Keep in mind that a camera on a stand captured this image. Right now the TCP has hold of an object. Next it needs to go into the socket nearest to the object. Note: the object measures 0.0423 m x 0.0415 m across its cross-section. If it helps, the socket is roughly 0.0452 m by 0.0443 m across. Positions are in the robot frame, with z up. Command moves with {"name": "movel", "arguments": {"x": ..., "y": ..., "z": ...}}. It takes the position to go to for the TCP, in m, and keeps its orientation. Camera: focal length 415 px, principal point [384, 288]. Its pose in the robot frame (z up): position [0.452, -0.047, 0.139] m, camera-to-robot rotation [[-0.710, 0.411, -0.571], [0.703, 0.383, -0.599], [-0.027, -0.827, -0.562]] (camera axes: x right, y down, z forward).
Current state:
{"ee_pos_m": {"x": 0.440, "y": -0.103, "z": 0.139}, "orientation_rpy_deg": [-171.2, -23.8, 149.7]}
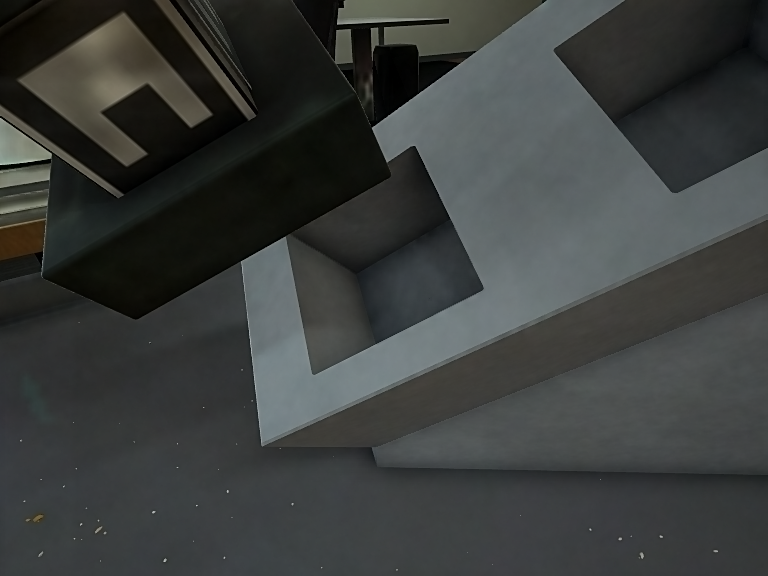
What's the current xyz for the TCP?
{"x": 0.440, "y": -0.103, "z": 0.139}
